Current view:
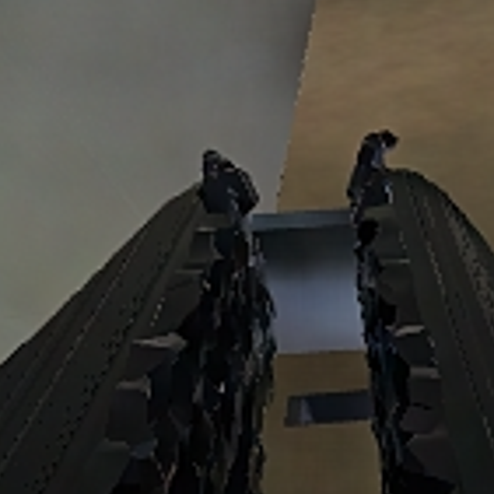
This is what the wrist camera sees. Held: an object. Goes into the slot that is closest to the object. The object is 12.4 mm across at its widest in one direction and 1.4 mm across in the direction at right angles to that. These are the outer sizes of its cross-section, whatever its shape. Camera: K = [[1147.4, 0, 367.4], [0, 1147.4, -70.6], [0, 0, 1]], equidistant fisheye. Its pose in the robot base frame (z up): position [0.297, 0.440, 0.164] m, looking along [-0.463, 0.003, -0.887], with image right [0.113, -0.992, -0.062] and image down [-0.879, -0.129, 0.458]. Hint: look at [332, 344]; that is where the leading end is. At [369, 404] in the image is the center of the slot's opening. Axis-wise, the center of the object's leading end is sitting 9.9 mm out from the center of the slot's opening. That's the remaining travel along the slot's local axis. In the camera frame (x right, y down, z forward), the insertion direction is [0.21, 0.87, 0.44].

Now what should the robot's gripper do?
Swing the object's tail end 3 degrees left and 27 degrees farther from the camera, pivoting on its leading end. Twist it 5 degrees clockwise, as seen from its tail end. Shift the object 1.5 mm right. Then guide it straight in.
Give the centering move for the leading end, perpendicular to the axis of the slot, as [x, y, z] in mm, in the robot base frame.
[0.5, -1.4, -0.1]
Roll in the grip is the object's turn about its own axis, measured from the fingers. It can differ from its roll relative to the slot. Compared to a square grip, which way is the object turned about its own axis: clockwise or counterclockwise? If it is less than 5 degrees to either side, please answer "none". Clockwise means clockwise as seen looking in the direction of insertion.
none
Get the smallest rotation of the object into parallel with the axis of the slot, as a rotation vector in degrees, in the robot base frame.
[-8, 24, 11]
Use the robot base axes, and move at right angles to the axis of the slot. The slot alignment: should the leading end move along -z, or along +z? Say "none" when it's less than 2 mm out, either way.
none
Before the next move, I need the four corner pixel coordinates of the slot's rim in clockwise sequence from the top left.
[302, 397], [439, 385], [438, 411], [299, 422]
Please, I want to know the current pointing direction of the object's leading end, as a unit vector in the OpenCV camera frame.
[0.03, 0.62, 0.79]
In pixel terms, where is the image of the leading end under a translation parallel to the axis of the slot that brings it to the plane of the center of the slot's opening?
[354, 407]
